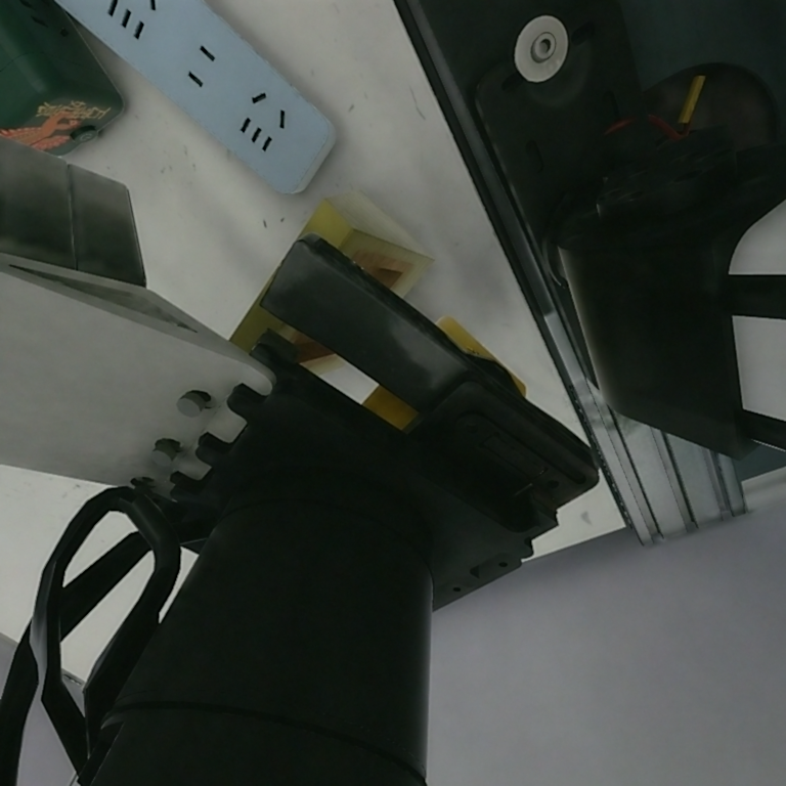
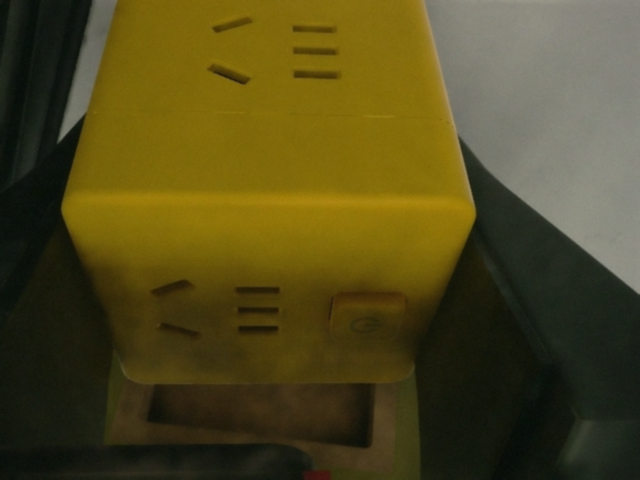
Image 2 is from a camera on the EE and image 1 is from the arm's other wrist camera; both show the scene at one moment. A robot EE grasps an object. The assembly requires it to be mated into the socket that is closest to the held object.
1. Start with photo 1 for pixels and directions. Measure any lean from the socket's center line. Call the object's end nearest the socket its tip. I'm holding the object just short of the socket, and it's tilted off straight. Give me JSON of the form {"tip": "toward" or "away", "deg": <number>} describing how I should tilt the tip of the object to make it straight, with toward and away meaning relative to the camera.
{"tip": "away", "deg": 7}
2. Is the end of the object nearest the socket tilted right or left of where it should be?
left
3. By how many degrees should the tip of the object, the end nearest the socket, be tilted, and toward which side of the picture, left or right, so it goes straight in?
4° to the right
